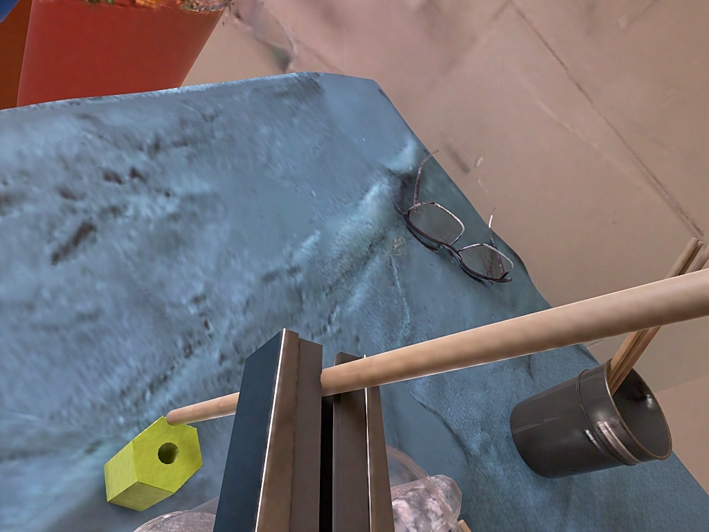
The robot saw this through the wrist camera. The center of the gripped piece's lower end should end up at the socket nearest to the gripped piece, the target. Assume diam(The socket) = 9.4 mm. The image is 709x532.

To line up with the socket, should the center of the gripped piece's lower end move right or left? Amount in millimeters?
right, 3 mm
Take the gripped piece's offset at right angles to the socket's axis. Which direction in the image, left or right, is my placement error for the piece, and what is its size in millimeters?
Left, 3 mm
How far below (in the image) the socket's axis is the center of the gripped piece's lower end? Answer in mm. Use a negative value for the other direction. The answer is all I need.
-13
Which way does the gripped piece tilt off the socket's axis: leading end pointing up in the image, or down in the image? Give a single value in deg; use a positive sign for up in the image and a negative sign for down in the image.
+12
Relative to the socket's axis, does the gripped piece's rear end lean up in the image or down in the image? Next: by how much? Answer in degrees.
down, 12°
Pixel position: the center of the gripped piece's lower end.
[173, 418]
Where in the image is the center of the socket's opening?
[168, 453]
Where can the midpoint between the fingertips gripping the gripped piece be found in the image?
[311, 368]
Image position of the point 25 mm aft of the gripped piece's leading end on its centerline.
[192, 413]
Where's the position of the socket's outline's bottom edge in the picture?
[166, 464]
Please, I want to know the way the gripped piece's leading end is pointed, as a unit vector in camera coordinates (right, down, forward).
[-0.59, 0.31, 0.75]
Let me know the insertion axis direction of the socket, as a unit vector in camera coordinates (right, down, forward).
[-0.59, 0.49, 0.64]
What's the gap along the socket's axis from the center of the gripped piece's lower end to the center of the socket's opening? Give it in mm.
7 mm
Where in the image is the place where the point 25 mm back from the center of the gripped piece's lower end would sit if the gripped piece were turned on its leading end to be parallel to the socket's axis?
[194, 400]
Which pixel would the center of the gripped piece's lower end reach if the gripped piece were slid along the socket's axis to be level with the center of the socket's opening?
[168, 422]
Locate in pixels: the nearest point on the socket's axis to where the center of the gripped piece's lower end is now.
[173, 449]
